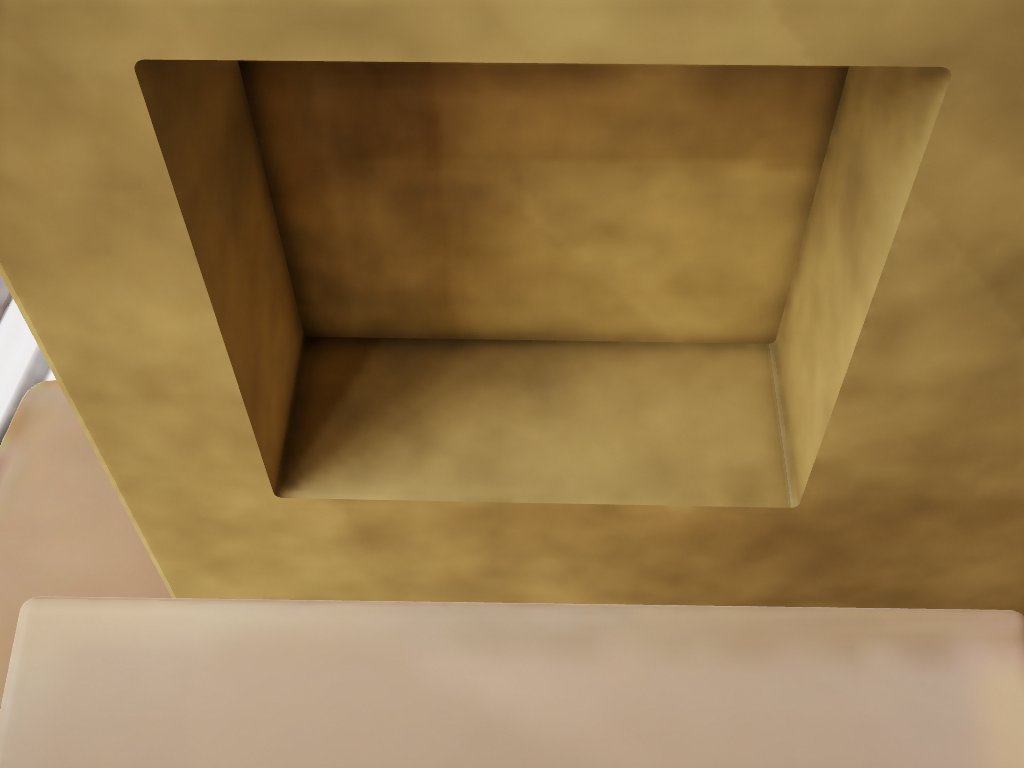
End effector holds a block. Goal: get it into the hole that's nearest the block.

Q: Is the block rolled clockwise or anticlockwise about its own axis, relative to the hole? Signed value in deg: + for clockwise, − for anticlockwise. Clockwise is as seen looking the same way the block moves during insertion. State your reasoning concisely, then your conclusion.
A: Across its leading end, its midline runs from (162, 687) to (884, 698)
Matched to the hole, that would run from (163, 687) to (885, 697)
So it's rolled about 0°
=> 0

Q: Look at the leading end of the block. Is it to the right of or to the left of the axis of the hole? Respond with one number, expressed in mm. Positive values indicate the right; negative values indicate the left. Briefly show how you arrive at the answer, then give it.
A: Leading end at (522, 692), hole at (536, 332)
Gap along the axis ≈ 34.8 mm
Pushed straight in, it lands at (530, 357)
Its miss has a component of 5.5 px to the left
Scale that way ≈ 10.22 px/mm
Offset = 5.5 / 10.22 = 0.5 mm
=> -0.5

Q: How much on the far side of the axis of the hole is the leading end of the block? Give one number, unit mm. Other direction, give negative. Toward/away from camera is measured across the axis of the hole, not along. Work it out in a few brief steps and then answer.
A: Leading end at (522, 692), hole at (536, 332)
Gap along the axis ≈ 34.8 mm
Pushed straight in, it lands at (530, 357)
Its miss has a component of 25.3 px further from the camera
Scale that way ≈ 6.48 px/mm
Offset = 25.3 / 6.48 = 3.9 mm
=> 3.9

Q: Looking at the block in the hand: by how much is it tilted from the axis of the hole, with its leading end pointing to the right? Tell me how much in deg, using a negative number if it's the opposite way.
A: -1

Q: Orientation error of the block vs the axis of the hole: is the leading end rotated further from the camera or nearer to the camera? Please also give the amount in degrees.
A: Nearer, 12°

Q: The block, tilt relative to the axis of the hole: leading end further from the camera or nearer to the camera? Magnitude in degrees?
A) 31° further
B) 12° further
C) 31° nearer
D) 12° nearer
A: D
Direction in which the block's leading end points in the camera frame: [0.02, -0.91, 0.42]
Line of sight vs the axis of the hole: 50°
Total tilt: 12°
